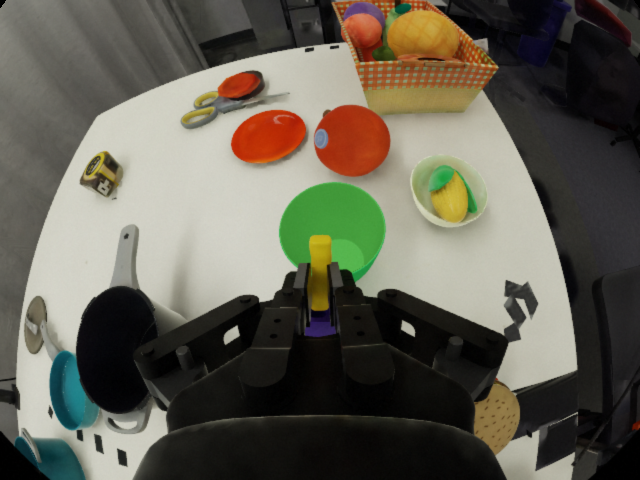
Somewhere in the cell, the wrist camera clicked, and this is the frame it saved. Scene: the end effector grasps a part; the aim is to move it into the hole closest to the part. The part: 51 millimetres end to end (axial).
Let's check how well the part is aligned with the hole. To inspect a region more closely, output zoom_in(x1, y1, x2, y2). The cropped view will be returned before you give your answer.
zoom_in(280, 250, 380, 350)
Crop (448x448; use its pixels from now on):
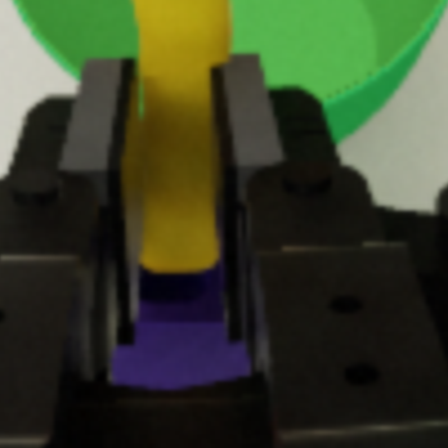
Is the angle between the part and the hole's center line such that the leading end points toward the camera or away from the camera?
toward
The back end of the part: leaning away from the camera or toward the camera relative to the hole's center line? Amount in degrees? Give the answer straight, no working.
4° away
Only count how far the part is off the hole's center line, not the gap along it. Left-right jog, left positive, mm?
2.4 mm
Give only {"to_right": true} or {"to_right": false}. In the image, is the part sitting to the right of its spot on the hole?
{"to_right": true}
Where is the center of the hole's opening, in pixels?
[162, 274]
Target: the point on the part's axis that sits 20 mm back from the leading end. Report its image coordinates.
[178, 148]
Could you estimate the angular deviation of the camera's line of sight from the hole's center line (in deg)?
41
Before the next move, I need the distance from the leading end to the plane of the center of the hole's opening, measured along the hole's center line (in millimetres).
2.8
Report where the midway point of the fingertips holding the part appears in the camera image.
[175, 145]
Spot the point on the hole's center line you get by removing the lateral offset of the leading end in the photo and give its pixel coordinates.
[162, 262]
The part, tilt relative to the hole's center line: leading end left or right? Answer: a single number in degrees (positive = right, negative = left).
0
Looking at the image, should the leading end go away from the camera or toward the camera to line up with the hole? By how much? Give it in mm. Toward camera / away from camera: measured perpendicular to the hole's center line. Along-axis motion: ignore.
1.6 mm toward
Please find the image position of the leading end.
[178, 254]
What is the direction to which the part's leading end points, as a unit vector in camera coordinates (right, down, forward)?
[0.00, 0.87, 0.50]
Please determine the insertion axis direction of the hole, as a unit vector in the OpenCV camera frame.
[0.00, 0.83, 0.56]
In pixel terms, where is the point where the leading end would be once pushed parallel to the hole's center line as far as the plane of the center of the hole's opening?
[178, 266]
